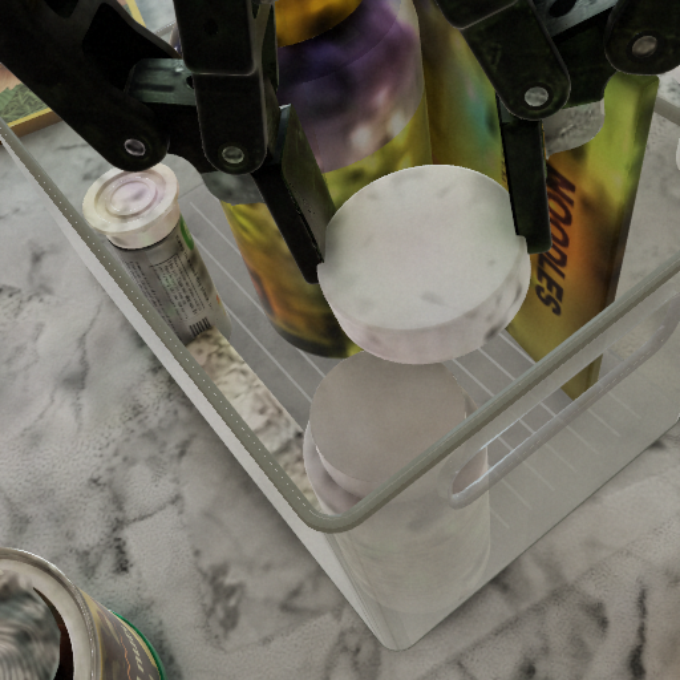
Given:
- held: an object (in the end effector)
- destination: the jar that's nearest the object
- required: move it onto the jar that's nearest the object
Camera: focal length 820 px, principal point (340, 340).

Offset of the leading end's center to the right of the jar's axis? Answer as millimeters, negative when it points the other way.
16
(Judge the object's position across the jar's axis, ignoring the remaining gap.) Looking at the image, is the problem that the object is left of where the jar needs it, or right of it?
It's right of it.
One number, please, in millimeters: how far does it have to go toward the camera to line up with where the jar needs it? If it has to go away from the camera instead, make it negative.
+14 mm
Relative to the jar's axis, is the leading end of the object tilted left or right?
right
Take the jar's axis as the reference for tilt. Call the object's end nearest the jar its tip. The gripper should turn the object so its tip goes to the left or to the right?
So the tip goes to the left.
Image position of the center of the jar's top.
(386, 410)
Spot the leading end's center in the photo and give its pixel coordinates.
(428, 277)
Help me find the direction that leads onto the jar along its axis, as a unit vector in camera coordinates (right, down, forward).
[0.16, 0.56, 0.81]
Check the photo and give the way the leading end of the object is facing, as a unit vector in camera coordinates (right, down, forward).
[0.28, 0.50, 0.82]
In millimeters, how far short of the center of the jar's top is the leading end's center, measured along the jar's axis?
35 mm
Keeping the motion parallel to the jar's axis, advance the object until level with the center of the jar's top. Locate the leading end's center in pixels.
(437, 357)
